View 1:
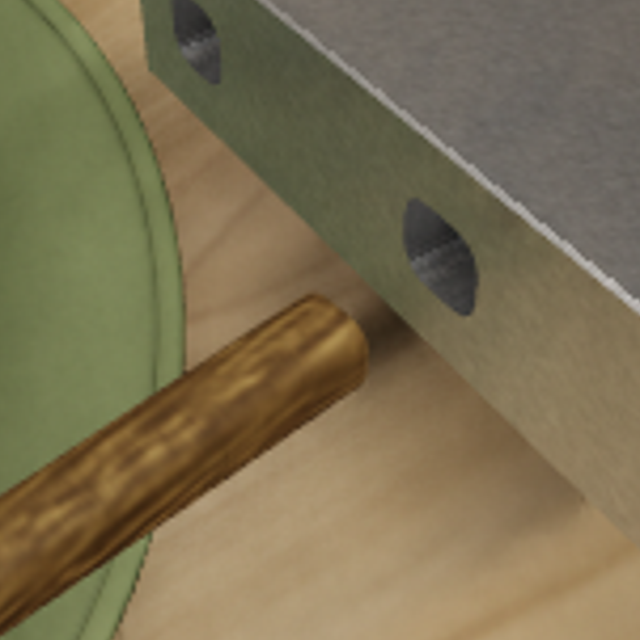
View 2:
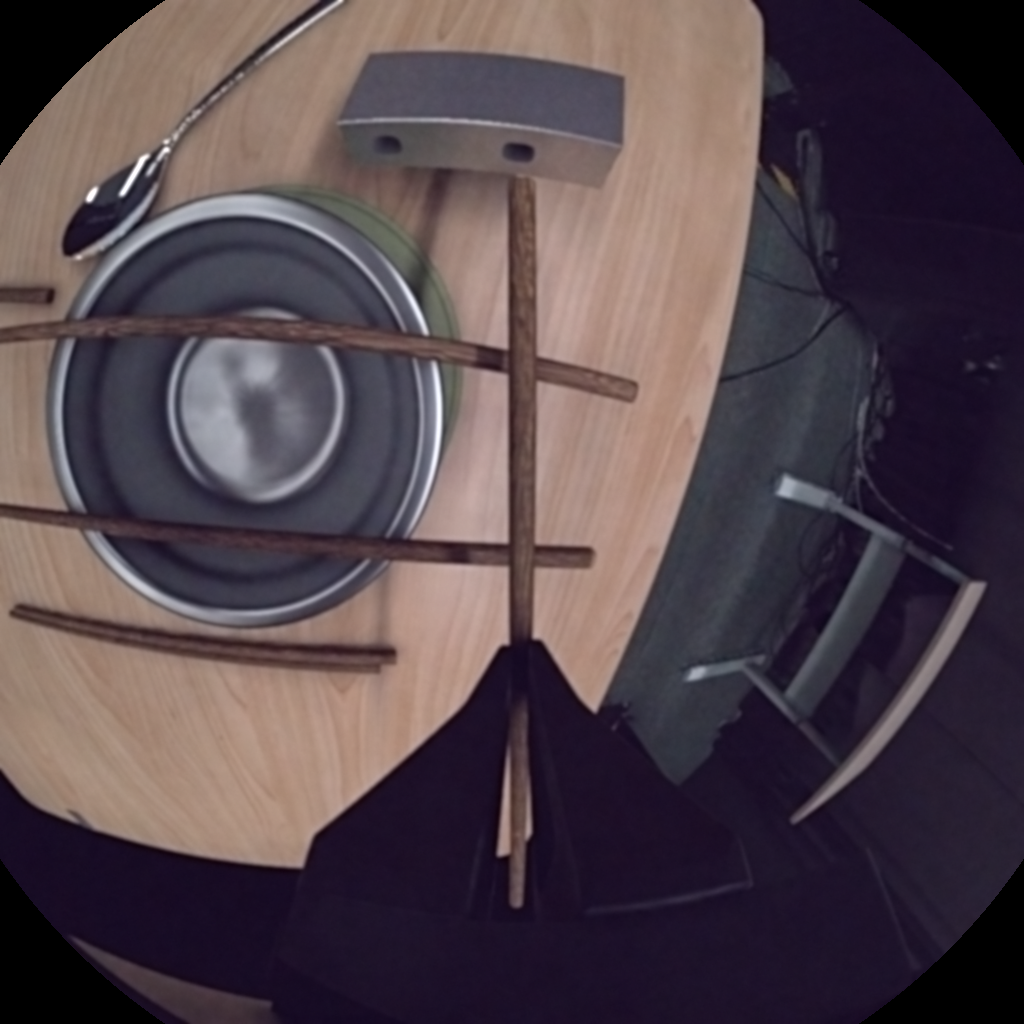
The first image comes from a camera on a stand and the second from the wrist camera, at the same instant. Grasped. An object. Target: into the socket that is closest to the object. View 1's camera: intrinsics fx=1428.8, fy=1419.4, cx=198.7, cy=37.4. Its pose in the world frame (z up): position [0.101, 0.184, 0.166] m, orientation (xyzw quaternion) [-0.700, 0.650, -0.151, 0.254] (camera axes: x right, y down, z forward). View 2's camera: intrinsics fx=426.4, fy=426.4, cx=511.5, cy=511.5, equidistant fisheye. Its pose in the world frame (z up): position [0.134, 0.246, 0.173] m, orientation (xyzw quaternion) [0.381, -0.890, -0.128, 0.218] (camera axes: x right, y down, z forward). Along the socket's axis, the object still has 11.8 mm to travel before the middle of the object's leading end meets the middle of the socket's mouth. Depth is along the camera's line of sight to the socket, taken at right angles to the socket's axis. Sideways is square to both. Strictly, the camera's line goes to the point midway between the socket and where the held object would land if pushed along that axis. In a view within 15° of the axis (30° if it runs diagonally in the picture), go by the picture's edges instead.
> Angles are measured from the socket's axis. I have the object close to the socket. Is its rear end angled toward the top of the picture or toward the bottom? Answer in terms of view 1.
Bottom
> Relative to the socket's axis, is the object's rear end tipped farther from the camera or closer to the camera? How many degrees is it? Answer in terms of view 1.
5.1 deg closer
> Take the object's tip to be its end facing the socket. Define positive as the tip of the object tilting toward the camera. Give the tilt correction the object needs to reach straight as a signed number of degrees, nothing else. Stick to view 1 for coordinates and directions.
5.1
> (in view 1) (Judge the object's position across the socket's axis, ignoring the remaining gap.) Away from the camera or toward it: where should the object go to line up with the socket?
Away from it
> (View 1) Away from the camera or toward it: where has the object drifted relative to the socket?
Toward it
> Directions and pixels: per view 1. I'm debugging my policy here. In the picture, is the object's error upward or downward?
Downward
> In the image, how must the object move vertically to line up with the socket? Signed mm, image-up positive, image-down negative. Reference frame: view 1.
+2 mm
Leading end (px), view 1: [340, 334]
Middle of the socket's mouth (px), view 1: [439, 257]
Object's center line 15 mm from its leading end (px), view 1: [189, 436]
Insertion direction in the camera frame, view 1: [0.85, -0.36, 0.39]
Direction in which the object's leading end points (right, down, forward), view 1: [0.78, -0.40, 0.49]
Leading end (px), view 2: [521, 183]
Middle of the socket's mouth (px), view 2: [518, 152]
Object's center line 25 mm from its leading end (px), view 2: [522, 258]
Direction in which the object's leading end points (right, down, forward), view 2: [0.00, -0.99, -0.13]
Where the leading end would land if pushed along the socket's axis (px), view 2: [526, 153]
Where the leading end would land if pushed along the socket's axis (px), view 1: [457, 271]
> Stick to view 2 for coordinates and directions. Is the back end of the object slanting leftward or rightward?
It slants rightward.
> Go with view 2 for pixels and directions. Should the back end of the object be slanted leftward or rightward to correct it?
It should be slanted leftward.
